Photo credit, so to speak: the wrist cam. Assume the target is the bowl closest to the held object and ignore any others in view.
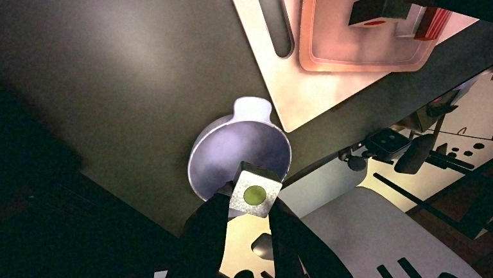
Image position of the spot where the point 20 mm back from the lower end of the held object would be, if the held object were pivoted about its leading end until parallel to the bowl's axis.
(258, 198)

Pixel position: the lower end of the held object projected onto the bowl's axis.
(250, 184)

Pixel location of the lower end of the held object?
(251, 182)

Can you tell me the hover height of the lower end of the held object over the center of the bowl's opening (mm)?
24 mm

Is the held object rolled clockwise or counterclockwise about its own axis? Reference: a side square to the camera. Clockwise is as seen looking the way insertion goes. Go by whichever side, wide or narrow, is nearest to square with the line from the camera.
Clockwise

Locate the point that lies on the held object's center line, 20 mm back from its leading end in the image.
(254, 194)

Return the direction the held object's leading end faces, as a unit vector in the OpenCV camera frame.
[-0.08, -0.25, 0.97]

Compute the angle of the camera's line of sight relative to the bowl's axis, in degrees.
40 deg

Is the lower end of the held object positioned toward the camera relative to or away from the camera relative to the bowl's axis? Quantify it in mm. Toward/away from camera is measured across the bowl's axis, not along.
Toward, 1 mm

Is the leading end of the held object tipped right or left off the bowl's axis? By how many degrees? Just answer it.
Right, 7 deg

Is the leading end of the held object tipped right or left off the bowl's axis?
Right

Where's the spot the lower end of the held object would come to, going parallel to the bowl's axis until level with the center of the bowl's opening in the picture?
(245, 167)

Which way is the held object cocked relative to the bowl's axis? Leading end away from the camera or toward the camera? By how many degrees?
Away, 15 deg

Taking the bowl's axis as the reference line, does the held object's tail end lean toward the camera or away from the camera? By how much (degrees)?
Toward, 15 deg
